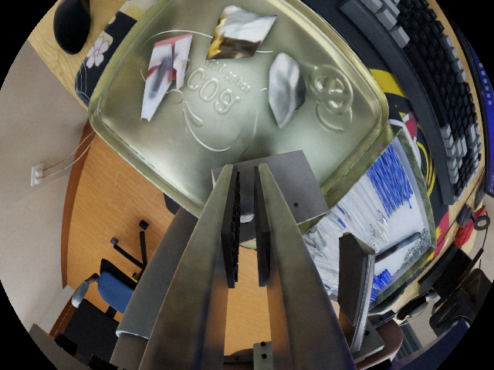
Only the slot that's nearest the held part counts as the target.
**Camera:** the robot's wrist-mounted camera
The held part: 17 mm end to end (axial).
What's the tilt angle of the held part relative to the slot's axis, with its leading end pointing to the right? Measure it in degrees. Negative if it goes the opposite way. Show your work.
Leading end at (244, 221)
10 mm back along its center line: (246, 217)
If it were straight, that would be at (247, 217)
The difference has a component of 0.4 px to the left
At about 2.01 px/mm, that's 0.4 / 2.01 = 0.2 mm
Its tail end leans asin(0.2 / 10) = 1° that way, so its leading end points to the right
Answer: 1

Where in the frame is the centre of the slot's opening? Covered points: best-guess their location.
(246, 220)

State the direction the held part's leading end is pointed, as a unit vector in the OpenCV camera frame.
[-0.12, 0.37, 0.92]

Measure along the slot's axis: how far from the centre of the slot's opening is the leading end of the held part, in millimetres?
Can't tell exactly when looking along the axis: probably 0 to 11 mm. A look from the side would help.

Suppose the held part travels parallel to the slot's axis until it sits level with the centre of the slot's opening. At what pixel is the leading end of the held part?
(243, 222)
